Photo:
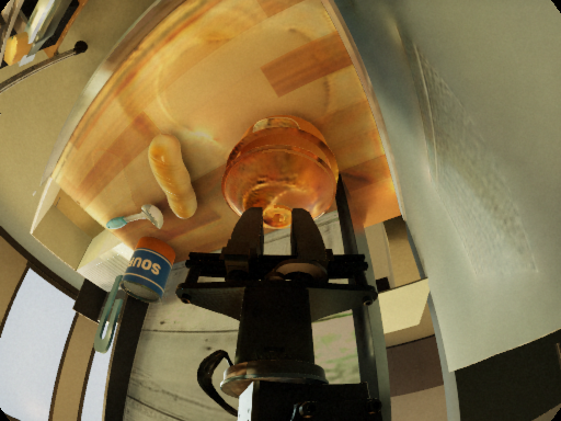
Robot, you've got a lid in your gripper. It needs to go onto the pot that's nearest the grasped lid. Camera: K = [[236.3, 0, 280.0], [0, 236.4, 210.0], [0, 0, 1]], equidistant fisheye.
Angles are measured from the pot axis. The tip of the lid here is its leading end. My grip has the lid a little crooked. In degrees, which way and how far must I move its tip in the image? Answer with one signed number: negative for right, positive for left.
-2°
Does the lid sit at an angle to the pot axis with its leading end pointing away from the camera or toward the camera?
Toward
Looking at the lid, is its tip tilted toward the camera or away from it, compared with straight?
toward
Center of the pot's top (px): [281, 178]
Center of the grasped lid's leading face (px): [278, 192]
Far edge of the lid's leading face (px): [276, 227]
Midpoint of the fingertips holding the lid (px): [278, 221]
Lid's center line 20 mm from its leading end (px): [278, 213]
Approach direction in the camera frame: [0.04, -0.71, 0.70]
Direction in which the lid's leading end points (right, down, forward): [0.01, -0.75, 0.66]
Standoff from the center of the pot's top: 18.1 mm
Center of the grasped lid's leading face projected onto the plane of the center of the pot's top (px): [279, 177]
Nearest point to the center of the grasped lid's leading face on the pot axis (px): [280, 193]
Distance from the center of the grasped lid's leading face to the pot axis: 1.5 mm
